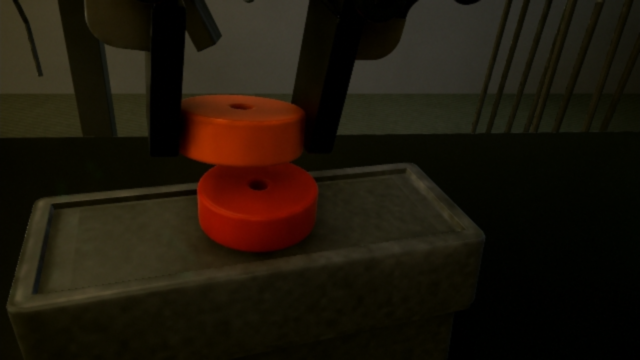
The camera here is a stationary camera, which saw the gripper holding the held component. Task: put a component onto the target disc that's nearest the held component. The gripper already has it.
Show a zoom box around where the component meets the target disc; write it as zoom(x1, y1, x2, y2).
zoom(80, 0, 380, 300)
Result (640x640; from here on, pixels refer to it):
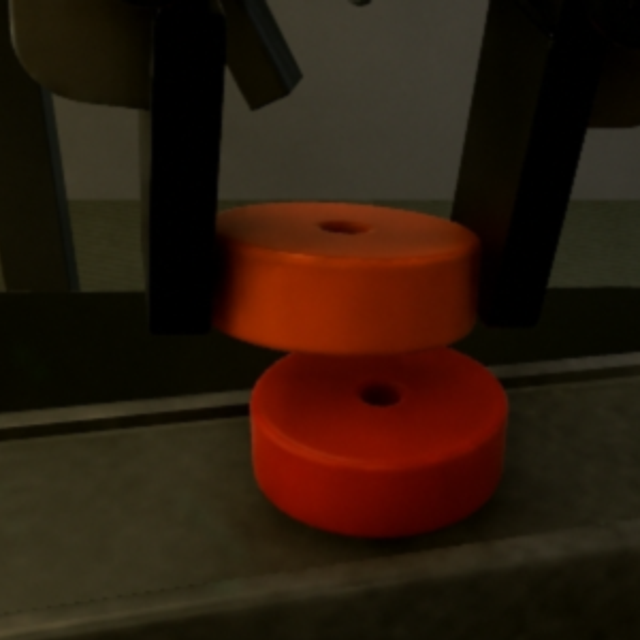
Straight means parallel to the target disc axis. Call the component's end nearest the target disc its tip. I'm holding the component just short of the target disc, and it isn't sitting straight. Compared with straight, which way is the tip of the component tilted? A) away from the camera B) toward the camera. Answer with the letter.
B
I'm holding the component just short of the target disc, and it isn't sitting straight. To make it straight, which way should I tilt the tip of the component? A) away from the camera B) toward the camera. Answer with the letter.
A
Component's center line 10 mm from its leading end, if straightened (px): [340, 243]
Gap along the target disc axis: 11.0 mm
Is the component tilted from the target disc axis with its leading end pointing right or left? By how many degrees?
Left, 2 degrees
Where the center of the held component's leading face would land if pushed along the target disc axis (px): [342, 391]
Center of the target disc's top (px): [381, 391]
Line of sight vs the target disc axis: 59 degrees
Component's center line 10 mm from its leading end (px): [344, 239]
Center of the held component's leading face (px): [341, 316]
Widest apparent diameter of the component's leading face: 272 px
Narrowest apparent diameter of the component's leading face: 77 px
